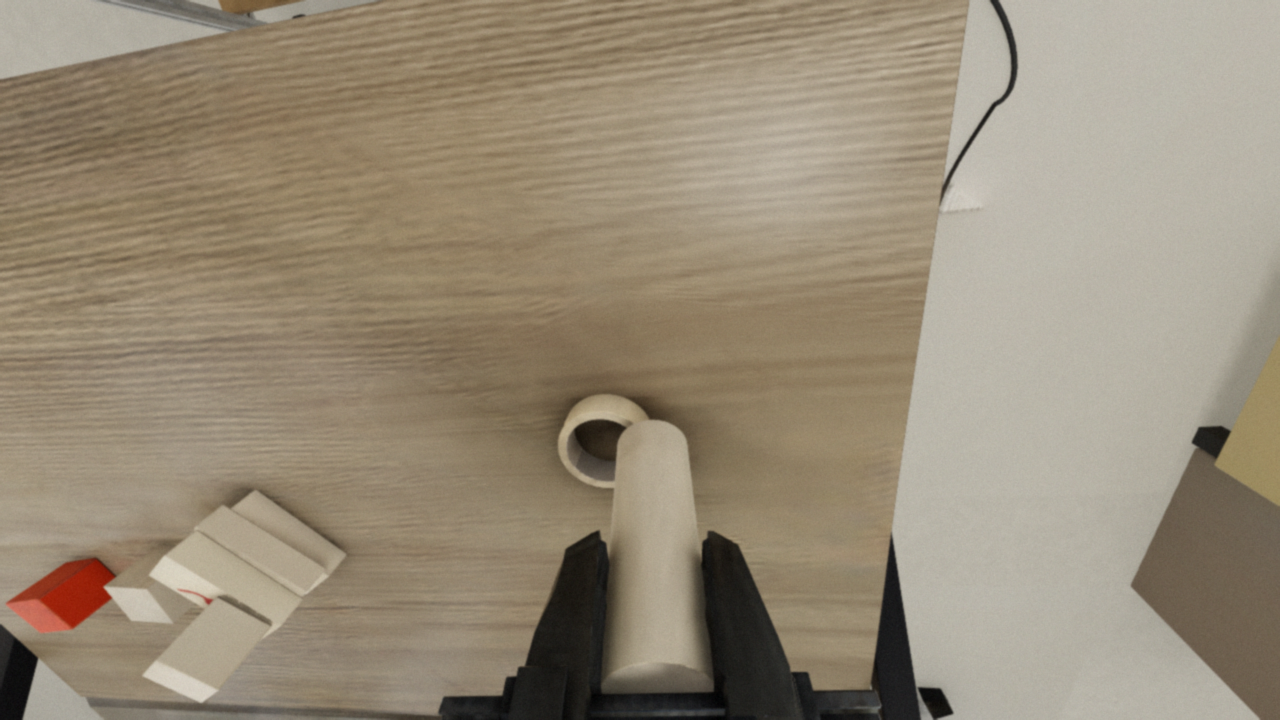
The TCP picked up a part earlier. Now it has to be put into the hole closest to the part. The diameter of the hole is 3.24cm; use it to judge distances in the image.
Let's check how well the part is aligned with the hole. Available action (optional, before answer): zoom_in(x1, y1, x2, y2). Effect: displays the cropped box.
zoom_in(500, 240, 980, 720)
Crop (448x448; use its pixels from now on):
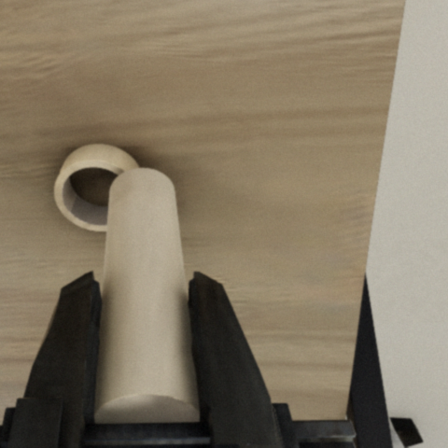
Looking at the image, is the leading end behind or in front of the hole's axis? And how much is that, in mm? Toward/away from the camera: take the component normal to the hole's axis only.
9.8 mm in front
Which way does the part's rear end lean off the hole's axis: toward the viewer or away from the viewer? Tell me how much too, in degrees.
4° away
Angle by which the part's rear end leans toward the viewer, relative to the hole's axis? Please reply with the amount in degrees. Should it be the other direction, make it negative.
-4
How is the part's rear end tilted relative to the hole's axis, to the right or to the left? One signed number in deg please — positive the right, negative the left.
6
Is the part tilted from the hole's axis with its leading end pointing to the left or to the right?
left
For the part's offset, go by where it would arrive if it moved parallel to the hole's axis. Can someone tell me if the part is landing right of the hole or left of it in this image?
It's landing right of it.
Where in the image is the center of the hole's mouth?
(96, 197)
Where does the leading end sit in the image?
(142, 193)
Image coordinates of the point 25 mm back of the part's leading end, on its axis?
(143, 235)
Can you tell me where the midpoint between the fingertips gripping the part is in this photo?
(143, 291)
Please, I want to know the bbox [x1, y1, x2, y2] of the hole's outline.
[62, 167, 131, 225]
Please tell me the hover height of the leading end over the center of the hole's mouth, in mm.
2.5
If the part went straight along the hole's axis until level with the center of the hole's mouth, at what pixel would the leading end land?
(142, 189)
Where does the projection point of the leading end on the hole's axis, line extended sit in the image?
(95, 200)
